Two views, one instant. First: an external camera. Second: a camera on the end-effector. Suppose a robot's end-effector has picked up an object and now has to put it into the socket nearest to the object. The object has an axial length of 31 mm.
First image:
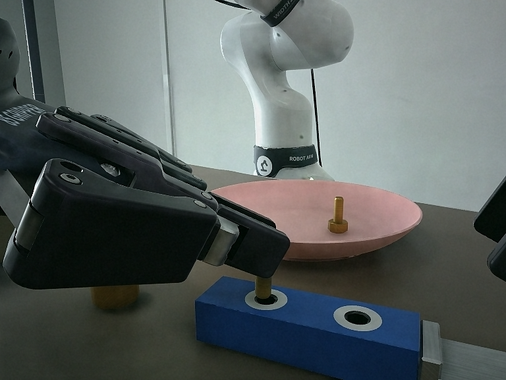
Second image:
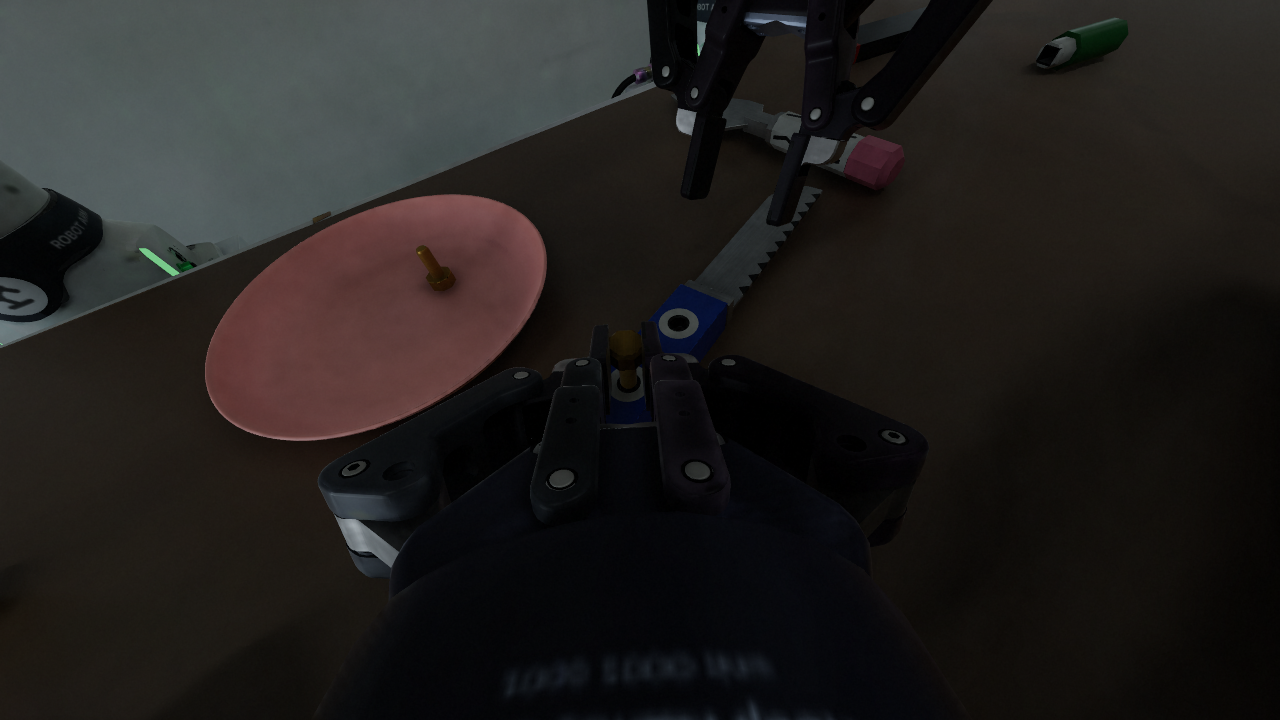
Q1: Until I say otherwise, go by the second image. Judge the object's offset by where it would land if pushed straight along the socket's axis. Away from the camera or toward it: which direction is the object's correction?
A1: Away from the camera.

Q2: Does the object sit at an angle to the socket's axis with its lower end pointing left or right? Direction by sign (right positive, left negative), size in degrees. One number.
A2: -5

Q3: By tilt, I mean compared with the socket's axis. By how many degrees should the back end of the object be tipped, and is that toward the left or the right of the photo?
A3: 5°, toward the left.

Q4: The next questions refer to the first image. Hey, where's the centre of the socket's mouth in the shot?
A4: x=266, y=298

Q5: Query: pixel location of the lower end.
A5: x=262, y=295

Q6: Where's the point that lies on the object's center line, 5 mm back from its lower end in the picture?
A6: x=263, y=286

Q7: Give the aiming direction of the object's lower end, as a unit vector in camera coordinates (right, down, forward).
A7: [-0.03, 0.96, 0.29]

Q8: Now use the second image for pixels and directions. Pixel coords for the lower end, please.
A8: x=628, y=383

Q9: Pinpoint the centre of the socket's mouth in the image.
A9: x=628, y=382

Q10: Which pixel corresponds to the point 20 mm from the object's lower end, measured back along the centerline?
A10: x=626, y=358

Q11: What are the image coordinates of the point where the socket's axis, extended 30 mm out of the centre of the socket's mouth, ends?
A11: x=619, y=344

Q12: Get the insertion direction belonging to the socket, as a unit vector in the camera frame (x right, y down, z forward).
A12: [0.10, 0.58, 0.81]

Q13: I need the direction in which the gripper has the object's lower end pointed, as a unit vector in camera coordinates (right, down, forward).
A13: [0.02, 0.60, 0.80]

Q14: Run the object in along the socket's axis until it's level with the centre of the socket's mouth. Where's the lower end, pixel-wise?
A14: x=629, y=385

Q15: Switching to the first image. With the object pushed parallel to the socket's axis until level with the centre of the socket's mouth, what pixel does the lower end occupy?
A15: x=262, y=299
